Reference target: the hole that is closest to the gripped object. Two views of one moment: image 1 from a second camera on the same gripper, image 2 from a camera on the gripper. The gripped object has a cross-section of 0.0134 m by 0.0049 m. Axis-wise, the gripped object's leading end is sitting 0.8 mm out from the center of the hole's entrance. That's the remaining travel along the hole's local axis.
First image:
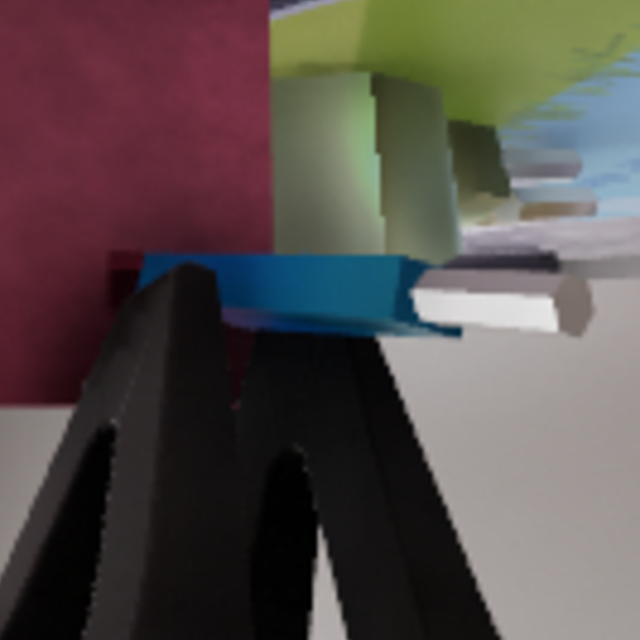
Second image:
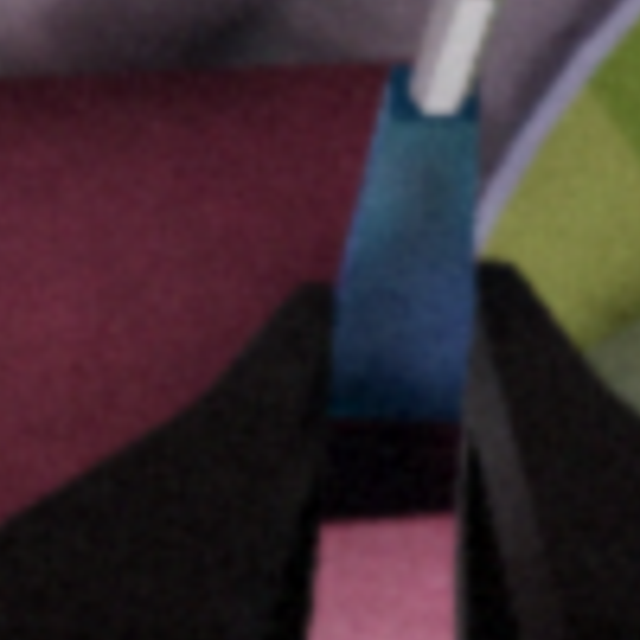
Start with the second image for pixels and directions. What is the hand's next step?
Tilt the gripped object's rear end 5° farther from the camera, pivoting on its leading end. Turn it 11° counterclockwise, as seen from its rear end. Move the gripped object 2.8 mm left. Then guide it straight in.
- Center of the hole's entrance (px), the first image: [170, 282]
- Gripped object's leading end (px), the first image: [195, 291]
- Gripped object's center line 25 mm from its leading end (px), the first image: [328, 296]
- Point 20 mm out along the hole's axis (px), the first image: [270, 263]
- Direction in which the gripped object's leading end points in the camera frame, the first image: [-0.45, 0.13, 0.88]
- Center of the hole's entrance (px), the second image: [360, 400]
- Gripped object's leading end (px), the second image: [393, 400]
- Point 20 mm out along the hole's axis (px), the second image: [379, 241]
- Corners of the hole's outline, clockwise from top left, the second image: [271, 379], [437, 368], [449, 420], [280, 433]
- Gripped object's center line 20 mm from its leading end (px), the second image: [415, 259]
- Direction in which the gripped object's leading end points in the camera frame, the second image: [-0.10, 0.53, 0.84]
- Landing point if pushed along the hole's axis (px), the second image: [392, 406]
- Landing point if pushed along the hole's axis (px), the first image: [192, 292]
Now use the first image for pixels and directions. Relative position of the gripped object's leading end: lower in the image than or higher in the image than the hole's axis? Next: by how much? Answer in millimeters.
1.4 mm lower
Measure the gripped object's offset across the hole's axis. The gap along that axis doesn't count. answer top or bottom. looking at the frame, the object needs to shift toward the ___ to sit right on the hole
top
